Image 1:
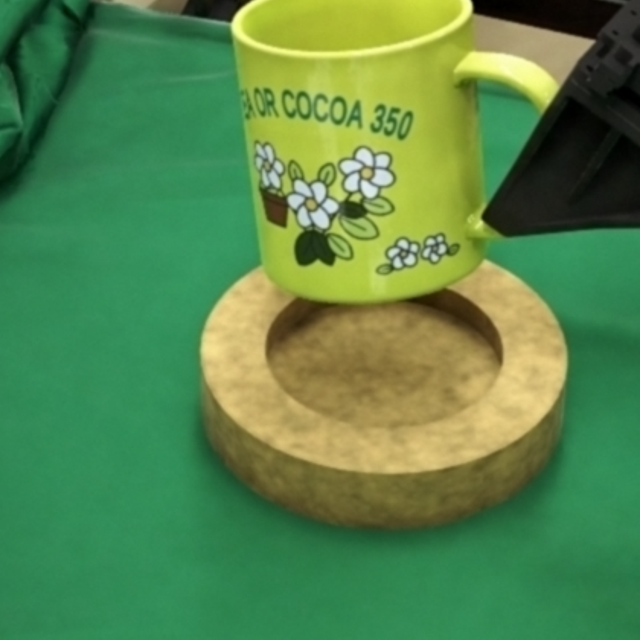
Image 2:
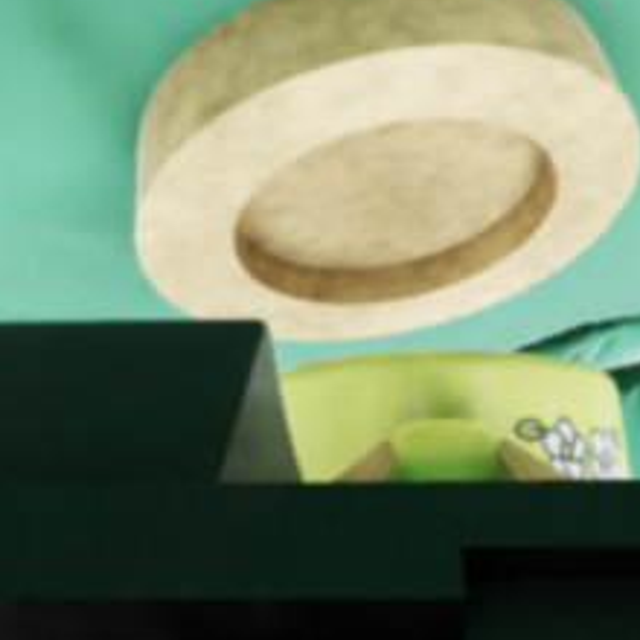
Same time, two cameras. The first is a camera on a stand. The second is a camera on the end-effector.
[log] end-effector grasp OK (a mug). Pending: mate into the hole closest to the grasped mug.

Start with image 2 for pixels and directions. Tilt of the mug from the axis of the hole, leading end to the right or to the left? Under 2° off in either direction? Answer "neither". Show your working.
Leading end at [437, 383]
20 mm back along its center line: [440, 479]
If it were straight, that would be at [458, 473]
The difference has a component of 18.6 px to the left
At about 4.44 px/mm, that's 18.6 / 4.44 = 4.2 mm
Its rear end leans asin(4.2 / 20) = 12° that way, so its leading end points to the right
Final answer: Right

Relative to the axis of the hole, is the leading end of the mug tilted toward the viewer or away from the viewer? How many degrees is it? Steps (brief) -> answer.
If it were straight, the mug would be seen about 70° from end-on
It's seen about 81° from end-on
Its rear end leans 81 - 70 = 11° away from the viewer, so its leading end points toward the viewer
Final answer: Toward, 11°

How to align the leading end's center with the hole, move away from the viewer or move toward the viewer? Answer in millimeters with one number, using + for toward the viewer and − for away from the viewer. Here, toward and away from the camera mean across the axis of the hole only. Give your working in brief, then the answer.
Image 2: leading end at [437, 383], hole at [399, 222]
Image 1: leading end at [375, 259], hole at [384, 349]
Let g be the gap along the axis, d the offset away from image 2's camera, and s the offset to the right in image 2
s ≈ 0.2 mm
In image 2 it looks 38.6 mm out along the axis: 0.86 g + 0.5 d = 38.6
In image 1 it looks -4.3 mm across the axis (right is positive): -0.96 d - 0.28 s = -4.3
Solving: g = 42.3 mm, d = 4.4 mm
Final answer: 4.4
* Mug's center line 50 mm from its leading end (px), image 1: [363, 132]
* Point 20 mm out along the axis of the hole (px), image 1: [385, 308]
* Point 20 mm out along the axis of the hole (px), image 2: [415, 290]
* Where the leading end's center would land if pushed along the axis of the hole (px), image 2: [402, 230]
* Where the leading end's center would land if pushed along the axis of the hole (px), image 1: [373, 347]

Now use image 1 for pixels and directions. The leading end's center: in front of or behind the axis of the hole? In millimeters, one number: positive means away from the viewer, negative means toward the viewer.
1.1

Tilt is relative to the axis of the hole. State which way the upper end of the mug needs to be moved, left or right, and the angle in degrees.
Right, 7 degrees
